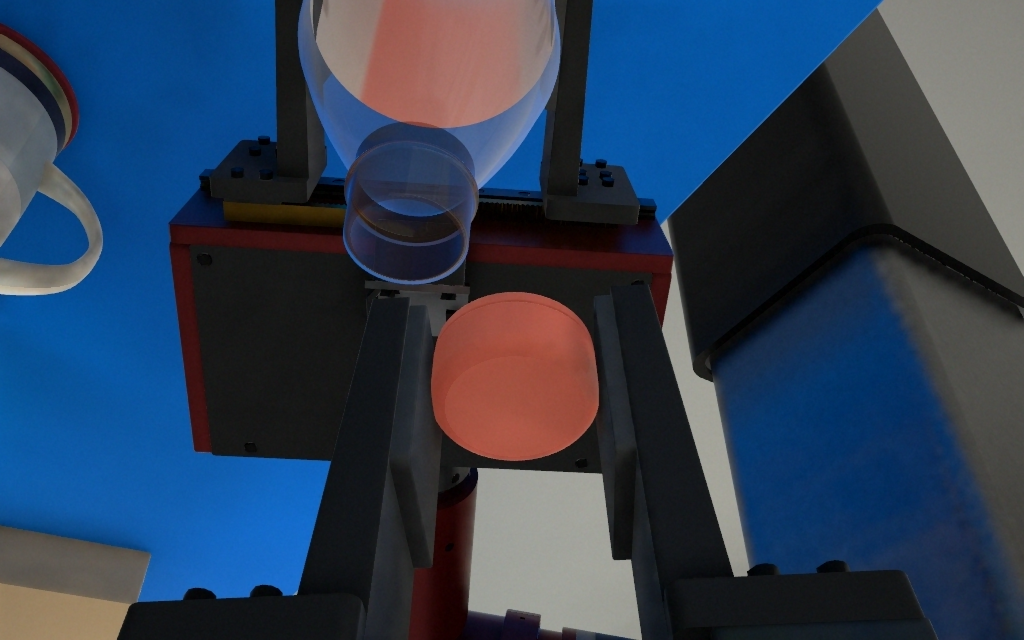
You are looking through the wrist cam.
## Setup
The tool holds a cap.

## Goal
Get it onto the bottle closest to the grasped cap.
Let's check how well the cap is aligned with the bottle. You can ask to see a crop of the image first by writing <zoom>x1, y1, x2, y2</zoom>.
<zoom>290, 60, 770, 540</zoom>
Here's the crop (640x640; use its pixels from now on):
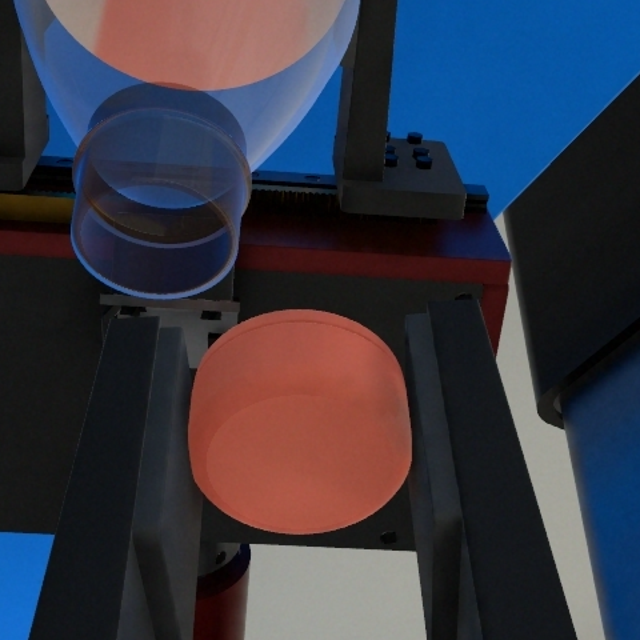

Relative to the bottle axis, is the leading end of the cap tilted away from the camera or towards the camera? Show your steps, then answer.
If it were straight, the cap would be seen about 51° from end-on
It's seen about 41° from end-on
Its rear end leans 51 - 41 = 10° towards the camera, so its leading end points away from the camera
So: away

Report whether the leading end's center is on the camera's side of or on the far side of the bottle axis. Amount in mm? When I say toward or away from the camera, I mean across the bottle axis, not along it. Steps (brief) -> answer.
Leading end at [299, 390], bottle at [154, 242]
Gap along the axis ≈ 24.4 mm
Pushed straight on, it lands at [298, 267]
Its miss has a component of 16.2 px away from the camera
Scale that way ≈ 4.66 px/mm
Offset = 16.2 / 4.66 = 3.5 mm
So: far side, 3.5 mm

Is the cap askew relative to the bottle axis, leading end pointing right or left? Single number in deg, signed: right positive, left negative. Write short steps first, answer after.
Leading end at [299, 390]
10 mm back along its center line: [299, 439]
If it were straight, that would be at [299, 448]
The difference has a component of 0.9 px left
At about 7.42 px/mm, that's 0.9 / 7.42 = 0.1 mm
Its rear end leans asin(0.1 / 10) = 1° that way, so its leading end points right
So: 1

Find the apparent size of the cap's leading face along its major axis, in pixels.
210 px

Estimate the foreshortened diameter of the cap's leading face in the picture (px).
158 px

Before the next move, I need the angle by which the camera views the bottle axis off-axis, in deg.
44°

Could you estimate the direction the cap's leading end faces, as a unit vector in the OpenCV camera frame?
[0.00, -0.63, 0.78]
